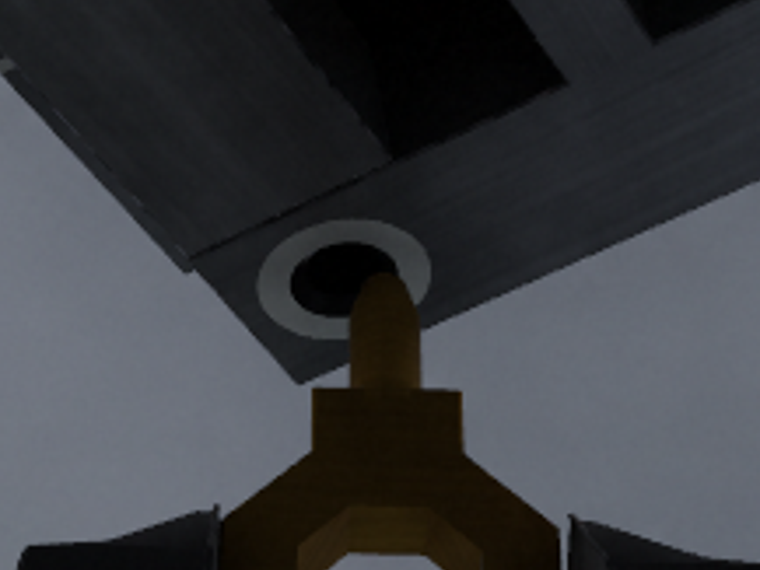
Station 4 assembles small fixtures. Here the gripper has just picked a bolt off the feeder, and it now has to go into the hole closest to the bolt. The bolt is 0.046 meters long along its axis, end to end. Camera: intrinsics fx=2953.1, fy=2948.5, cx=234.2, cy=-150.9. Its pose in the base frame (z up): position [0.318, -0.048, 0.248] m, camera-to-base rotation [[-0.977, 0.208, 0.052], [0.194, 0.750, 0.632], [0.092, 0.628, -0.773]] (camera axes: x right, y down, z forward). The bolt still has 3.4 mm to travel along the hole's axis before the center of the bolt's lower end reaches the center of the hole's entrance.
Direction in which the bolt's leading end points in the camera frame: [0.03, -0.63, 0.77]
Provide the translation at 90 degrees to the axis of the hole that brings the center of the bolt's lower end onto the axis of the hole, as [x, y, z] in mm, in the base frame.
[3.4, 2.1, 0.0]
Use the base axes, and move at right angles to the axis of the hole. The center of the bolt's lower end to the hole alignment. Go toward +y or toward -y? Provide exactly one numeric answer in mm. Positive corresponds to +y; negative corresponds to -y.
2.1
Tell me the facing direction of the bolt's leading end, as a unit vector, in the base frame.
[-0.12, 0.02, -0.99]
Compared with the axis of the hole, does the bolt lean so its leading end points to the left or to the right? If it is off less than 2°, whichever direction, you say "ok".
Right
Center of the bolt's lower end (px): (383, 285)
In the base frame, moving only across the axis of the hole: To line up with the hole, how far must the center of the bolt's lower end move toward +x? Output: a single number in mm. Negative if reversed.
3.4
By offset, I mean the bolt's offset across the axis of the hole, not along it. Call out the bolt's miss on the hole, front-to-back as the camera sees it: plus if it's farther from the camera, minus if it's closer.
-2.3 mm
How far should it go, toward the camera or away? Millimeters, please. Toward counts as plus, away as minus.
-2.3 mm
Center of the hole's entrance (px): (344, 280)
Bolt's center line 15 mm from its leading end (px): (386, 424)
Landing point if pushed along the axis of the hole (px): (378, 255)
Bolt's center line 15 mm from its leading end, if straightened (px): (408, 424)
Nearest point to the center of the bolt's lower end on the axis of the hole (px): (349, 309)
